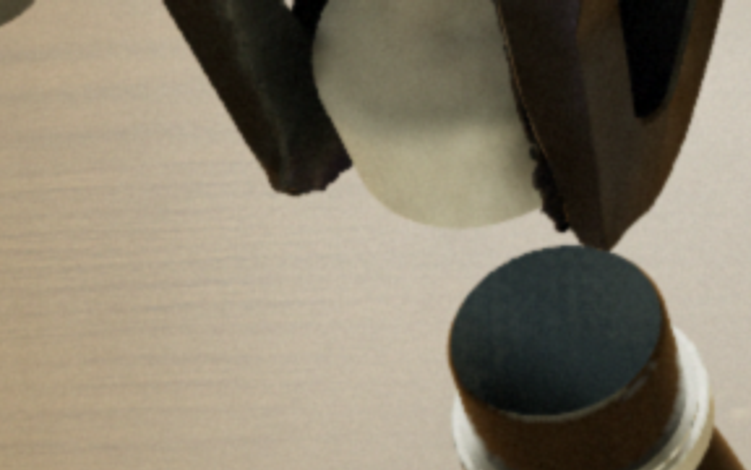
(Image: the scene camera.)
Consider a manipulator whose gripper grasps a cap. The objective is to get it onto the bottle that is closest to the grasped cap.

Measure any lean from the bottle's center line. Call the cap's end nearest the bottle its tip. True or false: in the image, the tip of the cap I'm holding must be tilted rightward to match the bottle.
False

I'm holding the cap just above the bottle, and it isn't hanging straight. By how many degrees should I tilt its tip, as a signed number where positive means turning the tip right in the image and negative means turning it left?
-5.8°

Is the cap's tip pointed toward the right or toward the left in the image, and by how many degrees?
Toward the right, 5.8°
